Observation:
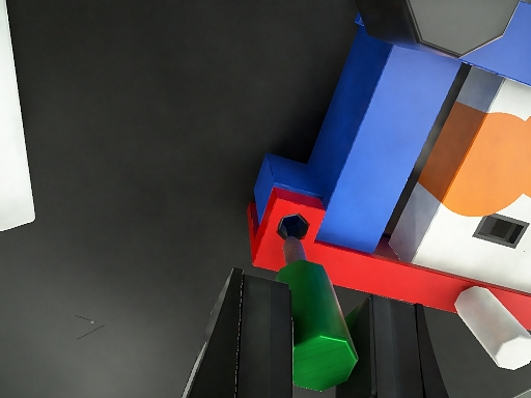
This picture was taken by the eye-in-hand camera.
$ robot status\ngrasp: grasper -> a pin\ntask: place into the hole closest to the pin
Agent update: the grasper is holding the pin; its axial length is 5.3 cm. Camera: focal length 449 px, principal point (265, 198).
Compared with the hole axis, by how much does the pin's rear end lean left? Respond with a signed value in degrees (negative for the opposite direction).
+1
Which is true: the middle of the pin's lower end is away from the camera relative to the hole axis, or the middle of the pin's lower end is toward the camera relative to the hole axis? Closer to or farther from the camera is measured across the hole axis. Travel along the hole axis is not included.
away
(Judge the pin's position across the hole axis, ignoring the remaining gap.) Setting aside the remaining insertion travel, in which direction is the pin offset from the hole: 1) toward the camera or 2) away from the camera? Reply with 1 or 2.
2
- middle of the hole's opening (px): (293, 227)
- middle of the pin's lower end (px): (290, 239)
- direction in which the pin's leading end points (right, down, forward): [-0.06, -0.38, 0.92]
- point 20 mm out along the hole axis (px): (303, 261)
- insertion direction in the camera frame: [-0.08, -0.39, 0.92]
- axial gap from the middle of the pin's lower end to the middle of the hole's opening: 0.0017 m
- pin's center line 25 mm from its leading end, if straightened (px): (304, 286)
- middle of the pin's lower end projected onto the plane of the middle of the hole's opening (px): (290, 237)
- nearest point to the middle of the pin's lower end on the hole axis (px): (293, 230)
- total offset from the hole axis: 0.0033 m
